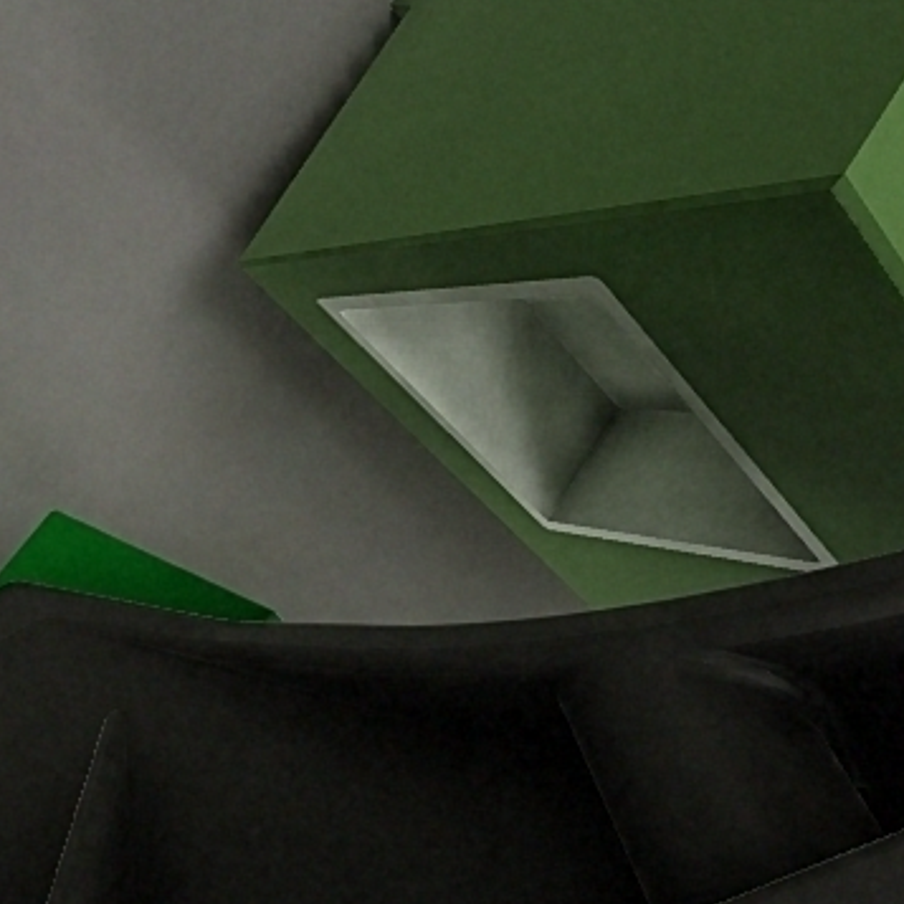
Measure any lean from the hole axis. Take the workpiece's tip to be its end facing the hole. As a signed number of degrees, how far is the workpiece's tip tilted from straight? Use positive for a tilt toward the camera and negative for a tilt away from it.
-4°
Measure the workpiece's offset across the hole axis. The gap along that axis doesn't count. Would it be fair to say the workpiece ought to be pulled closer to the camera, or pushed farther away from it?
pulled
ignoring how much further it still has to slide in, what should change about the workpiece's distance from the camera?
make it closer
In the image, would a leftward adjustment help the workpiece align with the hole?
No
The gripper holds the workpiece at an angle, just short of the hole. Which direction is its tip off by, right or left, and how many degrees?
Right, 5 degrees
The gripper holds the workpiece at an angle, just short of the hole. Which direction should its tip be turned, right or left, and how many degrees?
Left, 5 degrees
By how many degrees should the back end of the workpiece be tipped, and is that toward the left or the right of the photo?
5°, toward the right.
